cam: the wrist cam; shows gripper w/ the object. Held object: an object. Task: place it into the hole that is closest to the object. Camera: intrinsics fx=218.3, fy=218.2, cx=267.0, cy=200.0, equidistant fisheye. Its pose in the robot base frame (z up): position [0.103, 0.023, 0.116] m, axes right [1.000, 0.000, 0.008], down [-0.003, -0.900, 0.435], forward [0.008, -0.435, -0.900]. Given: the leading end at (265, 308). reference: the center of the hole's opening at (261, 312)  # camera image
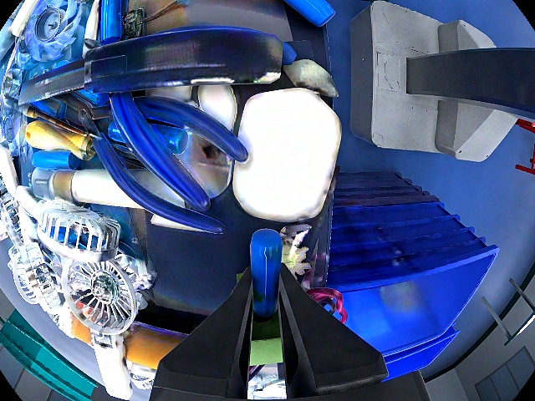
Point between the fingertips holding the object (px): (265, 272)
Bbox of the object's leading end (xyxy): [253, 298, 276, 317]
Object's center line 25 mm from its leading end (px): (265, 283)
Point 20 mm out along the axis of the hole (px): (260, 291)
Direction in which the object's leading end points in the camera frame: [-0.01, 0.87, 0.49]
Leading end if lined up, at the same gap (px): (261, 310)
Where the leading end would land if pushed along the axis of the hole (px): (265, 309)

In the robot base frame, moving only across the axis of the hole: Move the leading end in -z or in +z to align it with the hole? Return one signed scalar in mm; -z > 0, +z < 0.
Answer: -2.0

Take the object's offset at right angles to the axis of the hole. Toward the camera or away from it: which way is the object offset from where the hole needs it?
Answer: Away

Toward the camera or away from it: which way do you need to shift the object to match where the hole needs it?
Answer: Toward

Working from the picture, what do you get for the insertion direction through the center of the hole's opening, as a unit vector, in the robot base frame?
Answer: [0.00, -1.00, 0.00]

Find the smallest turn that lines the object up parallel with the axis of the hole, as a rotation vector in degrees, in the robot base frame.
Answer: [-4, 0, 1]

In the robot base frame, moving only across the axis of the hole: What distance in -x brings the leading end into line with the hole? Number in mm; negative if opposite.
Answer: 2.6

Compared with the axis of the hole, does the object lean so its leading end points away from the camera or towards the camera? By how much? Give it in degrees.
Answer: 4° away

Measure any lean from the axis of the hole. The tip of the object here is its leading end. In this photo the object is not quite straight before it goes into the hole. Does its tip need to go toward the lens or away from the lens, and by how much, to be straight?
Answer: Toward the lens, 4°
